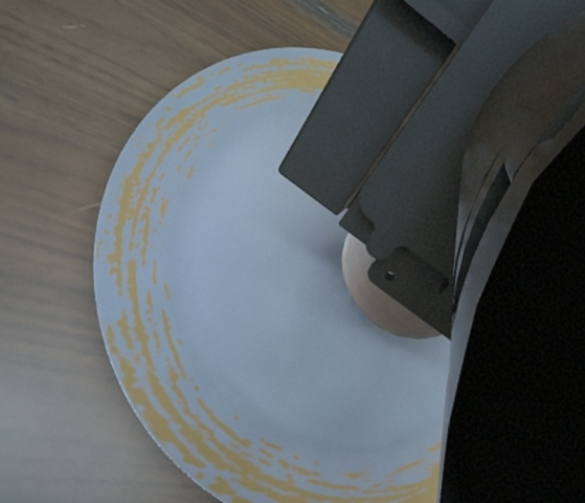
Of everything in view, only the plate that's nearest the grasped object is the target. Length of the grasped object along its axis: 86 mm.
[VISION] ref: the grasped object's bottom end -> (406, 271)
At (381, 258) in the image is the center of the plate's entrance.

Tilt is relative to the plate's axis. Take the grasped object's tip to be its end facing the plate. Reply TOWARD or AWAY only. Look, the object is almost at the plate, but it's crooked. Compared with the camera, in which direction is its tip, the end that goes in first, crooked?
AWAY
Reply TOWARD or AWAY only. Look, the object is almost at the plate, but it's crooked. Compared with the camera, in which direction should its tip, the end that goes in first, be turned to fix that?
TOWARD
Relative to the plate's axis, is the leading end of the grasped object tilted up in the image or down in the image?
down
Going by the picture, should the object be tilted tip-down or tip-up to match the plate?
tip-up
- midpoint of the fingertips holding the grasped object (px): (465, 203)
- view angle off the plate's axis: 34.8°
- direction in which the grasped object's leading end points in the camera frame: [-0.39, 0.42, 0.82]
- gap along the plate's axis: 19.0 mm
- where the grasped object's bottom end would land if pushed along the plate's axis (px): (387, 278)
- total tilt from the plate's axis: 11.5°
